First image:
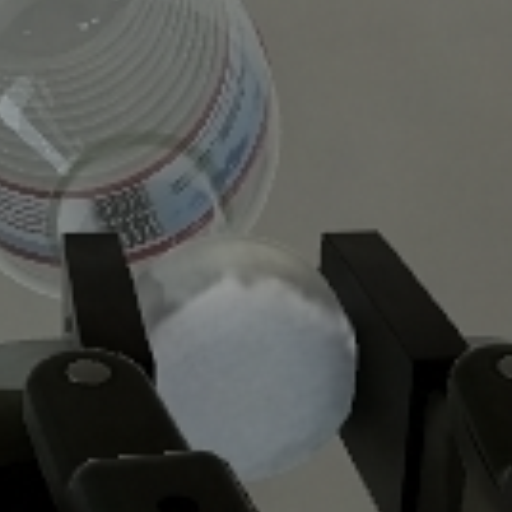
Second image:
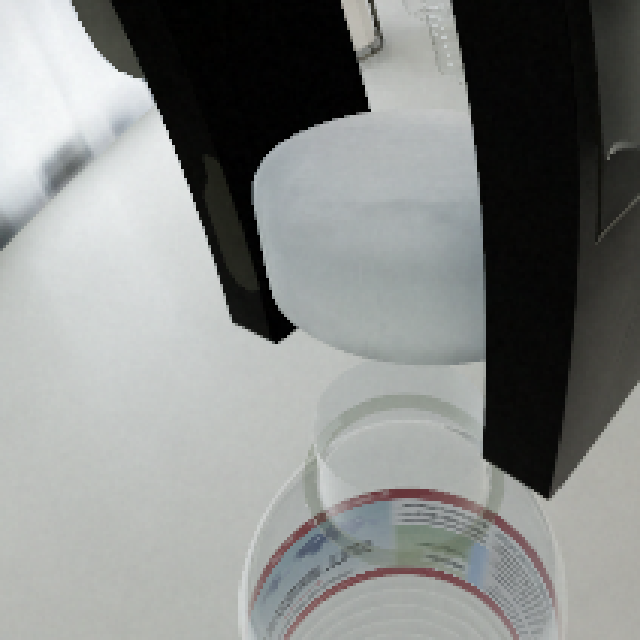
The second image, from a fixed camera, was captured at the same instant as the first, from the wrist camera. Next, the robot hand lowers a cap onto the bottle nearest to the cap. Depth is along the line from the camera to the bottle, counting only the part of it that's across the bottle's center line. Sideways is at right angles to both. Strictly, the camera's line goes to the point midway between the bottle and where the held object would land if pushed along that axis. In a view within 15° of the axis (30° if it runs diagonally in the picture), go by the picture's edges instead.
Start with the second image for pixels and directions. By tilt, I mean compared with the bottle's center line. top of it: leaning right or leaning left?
right

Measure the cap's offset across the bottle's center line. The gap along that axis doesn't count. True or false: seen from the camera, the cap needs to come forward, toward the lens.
False

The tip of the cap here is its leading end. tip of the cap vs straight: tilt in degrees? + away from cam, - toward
-6°

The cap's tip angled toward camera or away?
toward

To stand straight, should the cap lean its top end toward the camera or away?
toward

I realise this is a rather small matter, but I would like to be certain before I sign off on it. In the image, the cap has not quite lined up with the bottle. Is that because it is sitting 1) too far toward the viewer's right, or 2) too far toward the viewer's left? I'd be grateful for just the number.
1

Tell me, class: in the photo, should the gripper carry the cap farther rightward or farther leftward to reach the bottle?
It should carry it farther leftward.
